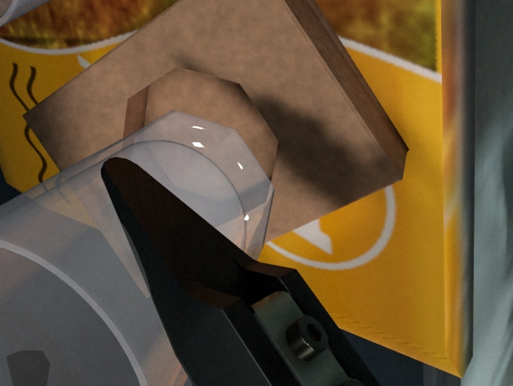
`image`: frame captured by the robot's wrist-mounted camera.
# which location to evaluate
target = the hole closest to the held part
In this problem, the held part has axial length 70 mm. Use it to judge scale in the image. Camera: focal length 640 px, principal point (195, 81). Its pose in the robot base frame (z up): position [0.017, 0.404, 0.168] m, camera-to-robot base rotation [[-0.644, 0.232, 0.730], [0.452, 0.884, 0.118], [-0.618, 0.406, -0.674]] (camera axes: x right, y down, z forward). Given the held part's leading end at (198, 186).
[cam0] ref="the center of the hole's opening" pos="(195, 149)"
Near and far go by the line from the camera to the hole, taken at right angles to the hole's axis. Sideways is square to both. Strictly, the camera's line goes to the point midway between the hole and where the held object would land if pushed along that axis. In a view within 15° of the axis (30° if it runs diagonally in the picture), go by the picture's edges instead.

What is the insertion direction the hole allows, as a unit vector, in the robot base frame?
[0.35, 0.02, -0.93]

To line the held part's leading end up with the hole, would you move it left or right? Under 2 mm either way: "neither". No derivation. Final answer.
Left

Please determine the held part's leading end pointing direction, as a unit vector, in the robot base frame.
[0.28, 0.02, -0.96]

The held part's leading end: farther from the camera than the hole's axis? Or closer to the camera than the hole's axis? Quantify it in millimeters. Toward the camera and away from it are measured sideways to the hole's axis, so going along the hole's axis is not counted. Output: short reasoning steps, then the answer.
Leading end at (198, 186), hole at (195, 149)
Gap along the axis ≈ 11.6 mm
Pushed straight in, it lands at (213, 168)
Its miss has a component of 1.5 px farther from the camera
Scale that way ≈ 3.17 px/mm
Offset = 1.5 / 3.17 = 0.5 mm
Final answer: Farther, 0.5 mm

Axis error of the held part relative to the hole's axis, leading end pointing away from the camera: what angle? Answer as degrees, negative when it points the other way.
-4

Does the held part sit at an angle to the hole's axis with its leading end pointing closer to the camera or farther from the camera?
Closer
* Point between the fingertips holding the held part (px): (49, 234)
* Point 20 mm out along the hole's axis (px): (166, 180)
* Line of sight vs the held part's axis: 37 deg
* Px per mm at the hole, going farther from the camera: 3.2
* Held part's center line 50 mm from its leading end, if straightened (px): (103, 300)
